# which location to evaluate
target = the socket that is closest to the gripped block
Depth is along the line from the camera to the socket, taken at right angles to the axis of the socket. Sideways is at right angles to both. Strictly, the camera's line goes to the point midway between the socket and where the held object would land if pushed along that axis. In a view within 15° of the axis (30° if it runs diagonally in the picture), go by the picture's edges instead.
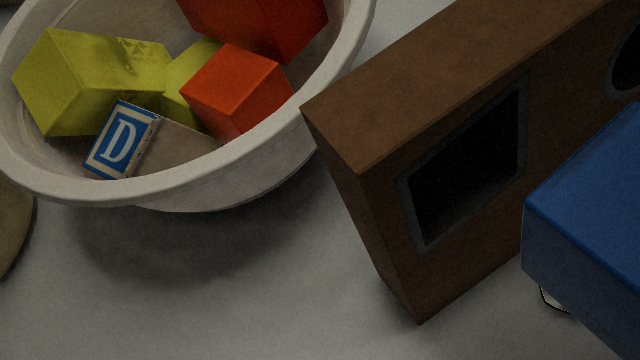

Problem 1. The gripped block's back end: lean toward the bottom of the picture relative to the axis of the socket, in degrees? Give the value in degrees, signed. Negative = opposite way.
-4
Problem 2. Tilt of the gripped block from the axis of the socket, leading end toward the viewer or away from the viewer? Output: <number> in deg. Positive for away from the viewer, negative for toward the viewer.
-1
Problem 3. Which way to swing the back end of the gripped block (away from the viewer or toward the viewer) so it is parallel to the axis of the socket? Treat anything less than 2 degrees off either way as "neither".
neither
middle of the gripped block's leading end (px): (568, 191)
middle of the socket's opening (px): (467, 175)
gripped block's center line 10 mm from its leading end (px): (608, 221)
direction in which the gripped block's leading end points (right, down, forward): [-0.57, -0.60, 0.57]
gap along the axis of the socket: 20.1 mm
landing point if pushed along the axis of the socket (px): (503, 134)
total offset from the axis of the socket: 12.6 mm
